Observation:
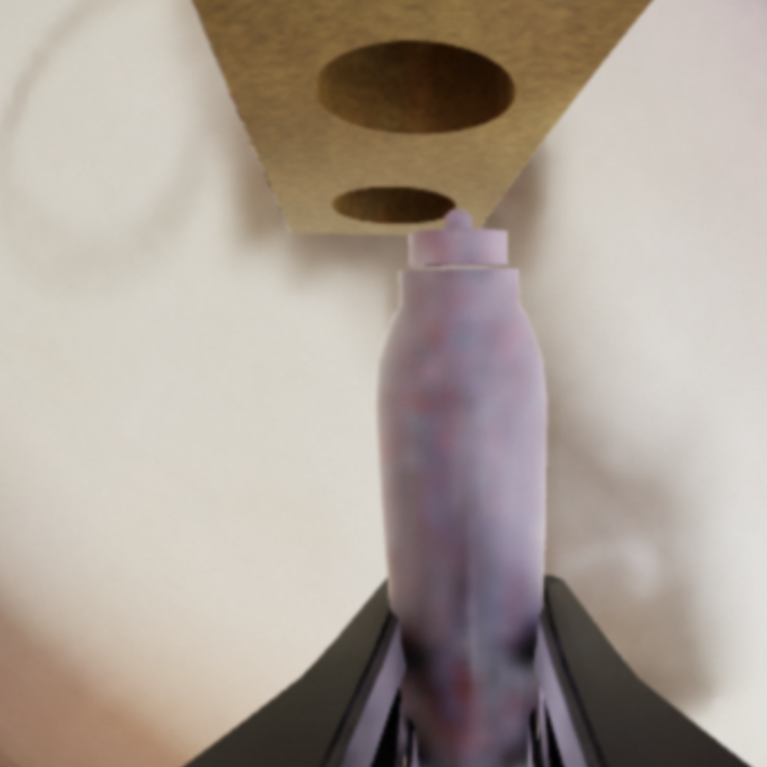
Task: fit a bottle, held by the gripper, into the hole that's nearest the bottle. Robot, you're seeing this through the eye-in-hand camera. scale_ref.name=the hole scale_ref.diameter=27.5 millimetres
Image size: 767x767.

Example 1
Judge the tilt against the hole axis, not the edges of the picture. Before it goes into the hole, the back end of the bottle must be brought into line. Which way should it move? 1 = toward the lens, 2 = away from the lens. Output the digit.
1
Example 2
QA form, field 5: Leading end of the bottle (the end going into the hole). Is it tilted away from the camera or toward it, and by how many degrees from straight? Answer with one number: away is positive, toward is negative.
-11°
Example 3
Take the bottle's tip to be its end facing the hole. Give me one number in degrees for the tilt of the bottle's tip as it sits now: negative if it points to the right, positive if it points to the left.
+2°
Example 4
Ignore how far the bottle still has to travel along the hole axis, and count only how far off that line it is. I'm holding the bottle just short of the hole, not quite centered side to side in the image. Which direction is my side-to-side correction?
Leftward.
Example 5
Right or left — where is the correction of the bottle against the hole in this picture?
Left
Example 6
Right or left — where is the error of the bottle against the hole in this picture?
Right
